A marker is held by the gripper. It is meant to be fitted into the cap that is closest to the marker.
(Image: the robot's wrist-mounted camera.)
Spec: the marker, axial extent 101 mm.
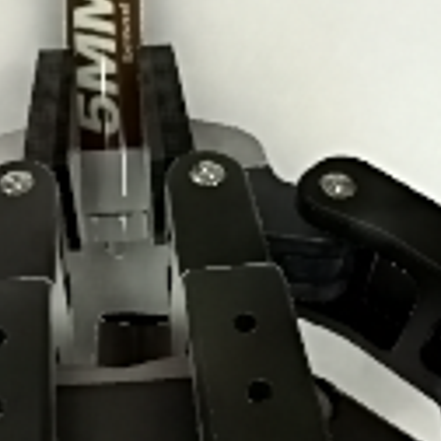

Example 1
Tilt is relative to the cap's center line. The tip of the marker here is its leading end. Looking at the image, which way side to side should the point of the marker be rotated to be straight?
Left
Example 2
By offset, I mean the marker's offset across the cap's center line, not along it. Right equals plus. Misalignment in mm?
-4.3 mm
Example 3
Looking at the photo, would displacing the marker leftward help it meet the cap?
No
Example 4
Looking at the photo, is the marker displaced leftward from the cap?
Yes
